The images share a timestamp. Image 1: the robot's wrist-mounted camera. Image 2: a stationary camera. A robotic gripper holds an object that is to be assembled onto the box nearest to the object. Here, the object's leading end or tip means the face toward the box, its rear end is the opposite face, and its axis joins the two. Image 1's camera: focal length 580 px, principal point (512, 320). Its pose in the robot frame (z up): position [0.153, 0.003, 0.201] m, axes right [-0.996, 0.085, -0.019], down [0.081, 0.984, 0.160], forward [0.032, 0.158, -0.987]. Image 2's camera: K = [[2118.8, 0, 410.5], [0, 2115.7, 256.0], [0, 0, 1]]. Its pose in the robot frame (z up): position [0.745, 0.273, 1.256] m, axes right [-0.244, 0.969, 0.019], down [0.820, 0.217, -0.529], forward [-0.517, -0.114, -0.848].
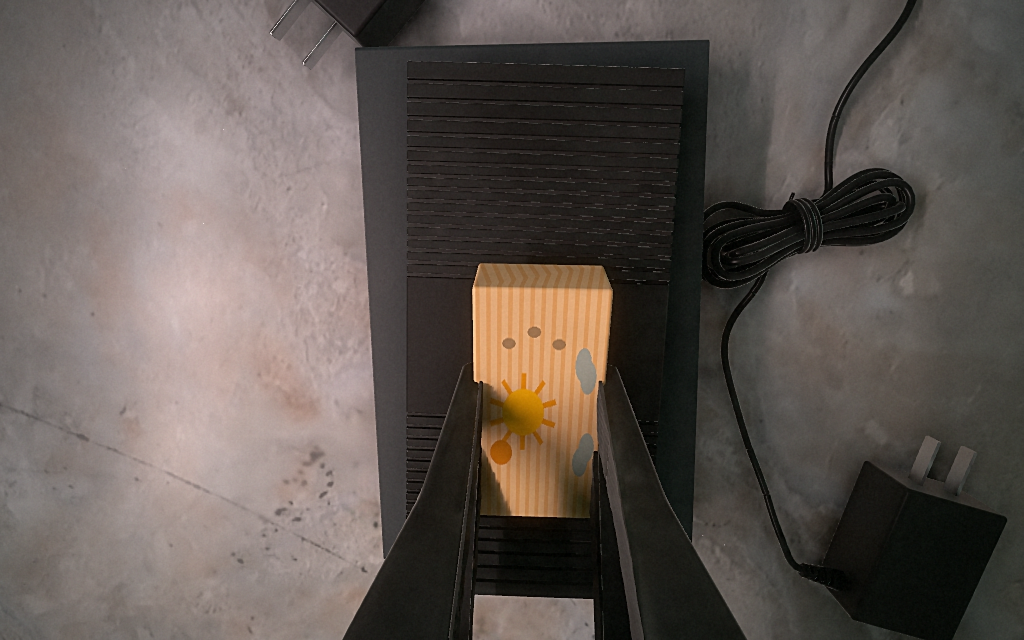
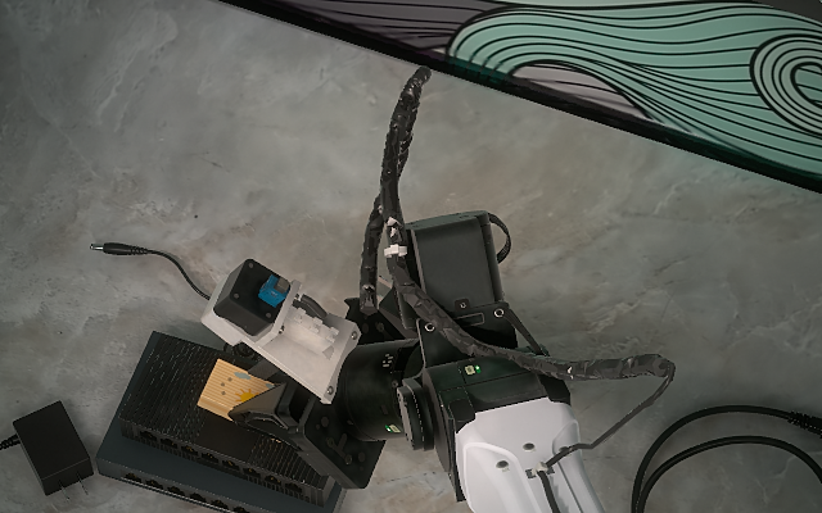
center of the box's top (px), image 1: (535, 350)
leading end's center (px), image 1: (537, 376)
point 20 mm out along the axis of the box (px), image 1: (536, 369)
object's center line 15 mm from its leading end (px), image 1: (538, 409)
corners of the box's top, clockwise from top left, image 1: (405, 58), (687, 66), (647, 603), (404, 593)
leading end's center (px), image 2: (247, 405)
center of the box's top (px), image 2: (240, 409)
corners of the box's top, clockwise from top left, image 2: (161, 332), (362, 401), (323, 490), (117, 417)
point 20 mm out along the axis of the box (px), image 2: (239, 395)
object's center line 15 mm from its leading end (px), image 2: (251, 396)
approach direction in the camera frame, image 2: [-0.02, 0.53, 0.85]
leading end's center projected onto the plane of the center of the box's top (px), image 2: (247, 411)
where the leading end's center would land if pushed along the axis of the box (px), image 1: (536, 368)
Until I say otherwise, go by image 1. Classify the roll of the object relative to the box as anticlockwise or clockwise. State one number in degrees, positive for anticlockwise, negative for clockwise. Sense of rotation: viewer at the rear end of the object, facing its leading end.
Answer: 1
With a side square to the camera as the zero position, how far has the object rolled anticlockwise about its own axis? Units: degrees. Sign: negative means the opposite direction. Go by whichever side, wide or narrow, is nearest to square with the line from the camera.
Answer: -3
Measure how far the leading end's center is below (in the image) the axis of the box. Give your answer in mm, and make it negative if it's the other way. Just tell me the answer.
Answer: 4.9
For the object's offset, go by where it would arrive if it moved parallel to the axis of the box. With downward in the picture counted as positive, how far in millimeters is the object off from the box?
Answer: +4.9 mm
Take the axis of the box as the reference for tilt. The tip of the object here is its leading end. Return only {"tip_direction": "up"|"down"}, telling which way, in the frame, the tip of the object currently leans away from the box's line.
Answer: {"tip_direction": "up"}
